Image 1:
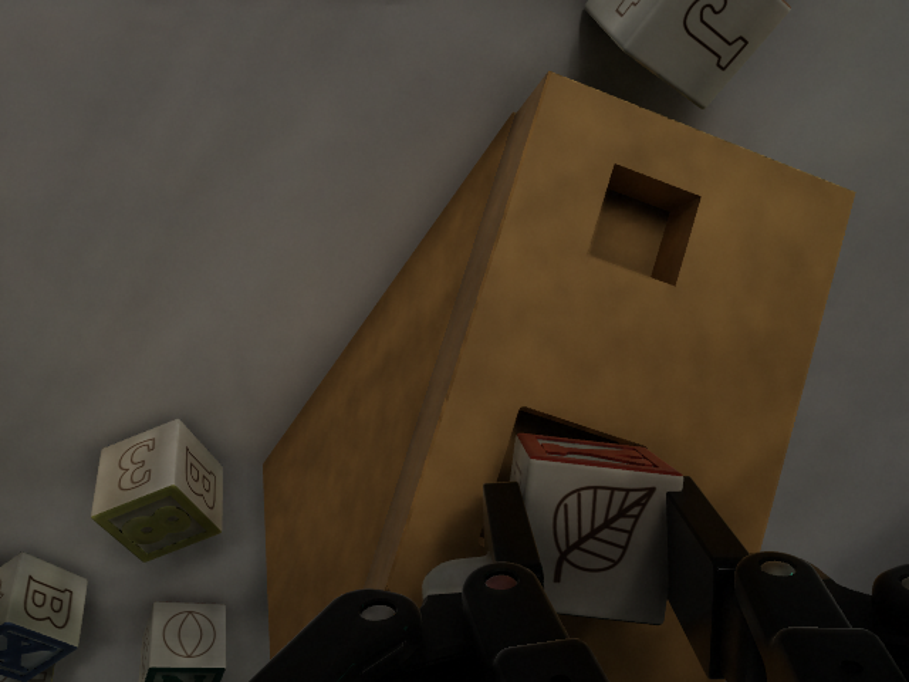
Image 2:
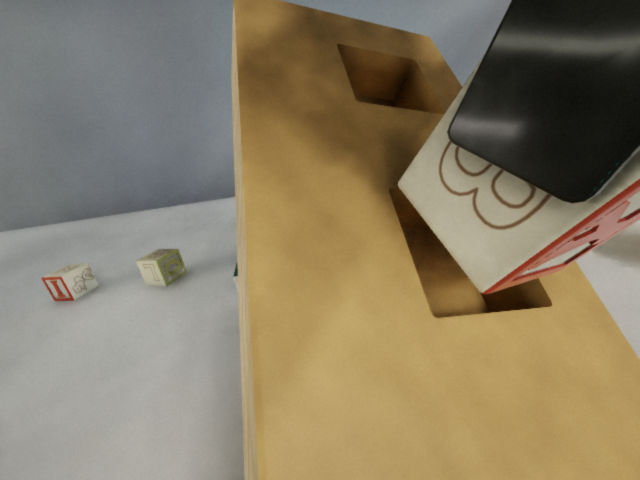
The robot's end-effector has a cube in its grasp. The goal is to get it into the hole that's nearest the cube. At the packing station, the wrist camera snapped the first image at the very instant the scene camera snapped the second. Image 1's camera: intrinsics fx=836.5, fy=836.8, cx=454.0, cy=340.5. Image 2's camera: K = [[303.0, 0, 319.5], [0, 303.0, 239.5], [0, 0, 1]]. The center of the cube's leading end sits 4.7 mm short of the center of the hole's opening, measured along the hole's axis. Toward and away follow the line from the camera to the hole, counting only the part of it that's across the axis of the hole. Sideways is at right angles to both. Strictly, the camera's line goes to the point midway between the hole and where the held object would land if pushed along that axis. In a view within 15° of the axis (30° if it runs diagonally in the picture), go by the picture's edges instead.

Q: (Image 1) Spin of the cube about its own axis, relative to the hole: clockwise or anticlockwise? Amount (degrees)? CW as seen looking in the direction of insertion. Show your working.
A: Across its leading end, its midline runs from (507, 496) to (638, 512)
Matched to the hole, that would run from (510, 483) to (635, 524)
So it's rolled about 12° anticlockwise
=> 12° anticlockwise
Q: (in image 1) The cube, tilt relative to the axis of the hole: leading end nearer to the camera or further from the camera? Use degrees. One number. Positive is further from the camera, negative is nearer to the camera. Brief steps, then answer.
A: Leading end at (573, 504)
30 mm back along its center line: (597, 542)
If it were straight, that would be at (622, 525)
The difference has a component of 16.1 px nearer to the camera
At about 4.96 px/mm, that's 16.1 / 4.96 = 3.2 mm
Its back end leans asin(3.2 / 30) = 6° that way, so its leading end points further from the camera
=> 6
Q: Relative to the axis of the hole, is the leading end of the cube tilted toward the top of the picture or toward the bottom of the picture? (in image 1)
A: Up
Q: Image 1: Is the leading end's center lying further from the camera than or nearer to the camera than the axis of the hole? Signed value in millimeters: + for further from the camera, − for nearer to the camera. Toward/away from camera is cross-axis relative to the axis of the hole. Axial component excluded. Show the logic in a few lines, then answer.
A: Image 1: leading end at (573, 504), hole at (565, 494)
Image 2: leading end at (475, 228), hole at (467, 244)
Let g be the gap along the axis, d the offset away from image 1's camera, and s the offset downward in image 1
s ≈ 1.4 mm
In image 1 it looks 2.4 mm out along the axis: 0.33 g + 0.95 d - 0.01 s = 2.4
In image 2 it looks 3.6 mm out along the axis: 0.78 g - 0.53 d + 0.33 s = 3.6
Solving: g = 4.7 mm, d = 0.9 mm
=> 0.9
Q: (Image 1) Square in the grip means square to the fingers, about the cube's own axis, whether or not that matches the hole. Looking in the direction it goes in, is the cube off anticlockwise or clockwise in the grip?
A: clockwise
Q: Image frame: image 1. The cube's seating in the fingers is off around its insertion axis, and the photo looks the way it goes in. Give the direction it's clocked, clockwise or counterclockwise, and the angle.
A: clockwise, 9°
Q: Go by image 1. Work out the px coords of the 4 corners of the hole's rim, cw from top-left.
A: (519, 404), (649, 447), (610, 584), (477, 544)
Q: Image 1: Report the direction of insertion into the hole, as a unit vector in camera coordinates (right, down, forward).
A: [-0.18, 0.06, 0.98]
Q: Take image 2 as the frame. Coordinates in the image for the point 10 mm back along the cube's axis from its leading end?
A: (509, 196)
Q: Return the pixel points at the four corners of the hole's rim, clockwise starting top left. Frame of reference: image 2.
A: (387, 187), (490, 193), (554, 306), (433, 318)
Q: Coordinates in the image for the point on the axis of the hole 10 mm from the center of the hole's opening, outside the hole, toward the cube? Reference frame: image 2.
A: (498, 220)
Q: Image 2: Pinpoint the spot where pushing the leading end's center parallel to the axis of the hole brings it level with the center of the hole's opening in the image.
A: (462, 239)
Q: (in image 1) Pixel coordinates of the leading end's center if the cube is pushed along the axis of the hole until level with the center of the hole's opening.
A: (566, 501)
